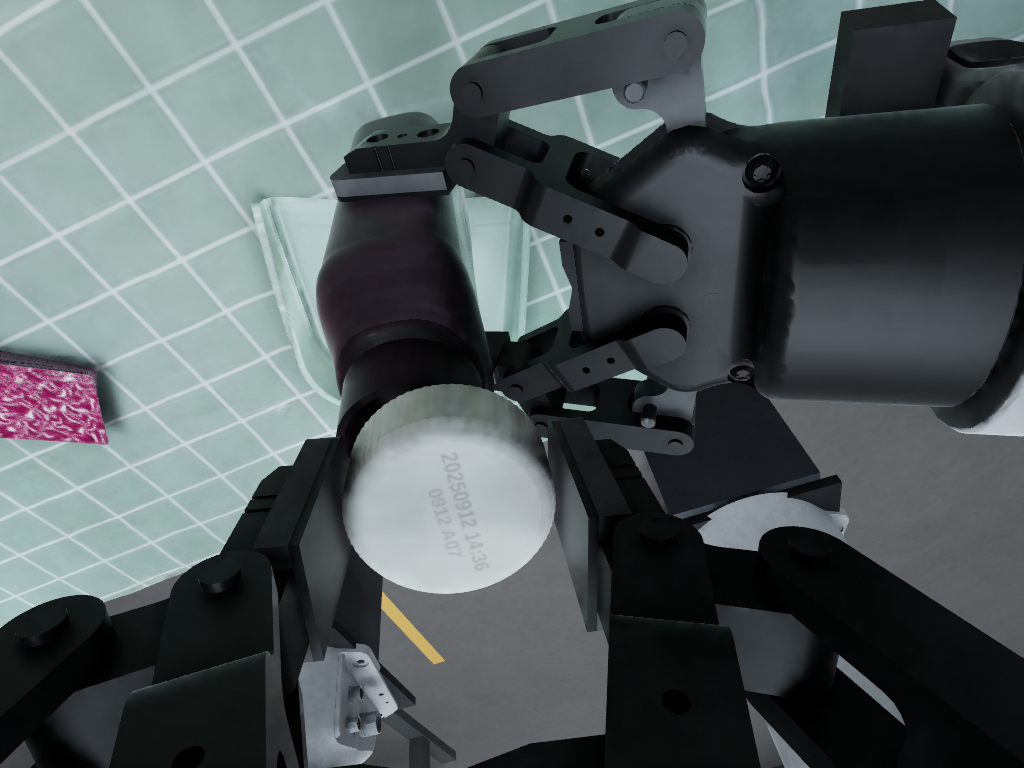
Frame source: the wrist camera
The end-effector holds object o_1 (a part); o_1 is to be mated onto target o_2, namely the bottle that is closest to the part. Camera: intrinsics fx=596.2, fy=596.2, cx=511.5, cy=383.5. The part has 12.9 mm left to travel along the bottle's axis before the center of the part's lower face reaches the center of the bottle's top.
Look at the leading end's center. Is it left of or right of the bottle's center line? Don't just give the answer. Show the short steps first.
Leading end at [449, 470], bottle at [413, 442]
Gap along the axis ≈ 12.9 mm
Pushed straight on, it lands at [447, 428]
Its miss has a component of 34.6 px right
Scale that way ≈ 4.36 px/mm
Offset = 34.6 / 4.36 = 7.9 mm
Answer: Right
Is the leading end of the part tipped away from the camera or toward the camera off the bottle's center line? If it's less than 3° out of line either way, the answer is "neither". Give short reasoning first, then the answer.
Leading end at [449, 470]
10 mm back along its center line: [450, 498]
If it were straight, that would be at [451, 507]
The difference has a component of 7.4 px toward the camera
At about 3.27 px/mm, that's 7.4 / 3.27 = 2.3 mm
Its tail end leans asin(2.3 / 10) = 13° that way, so its leading end points away from the camera
Answer: Away
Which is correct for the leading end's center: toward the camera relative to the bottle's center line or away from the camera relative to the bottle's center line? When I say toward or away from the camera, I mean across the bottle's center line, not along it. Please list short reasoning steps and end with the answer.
Leading end at [449, 470], bottle at [413, 442]
Gap along the axis ≈ 12.9 mm
Pushed straight on, it lands at [447, 428]
Its miss has a component of 12.7 px toward the camera
Scale that way ≈ 3.13 px/mm
Offset = 12.7 / 3.13 = 4.1 mm
Answer: Toward
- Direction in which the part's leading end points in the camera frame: [-0.11, -0.44, 0.89]
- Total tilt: 13°
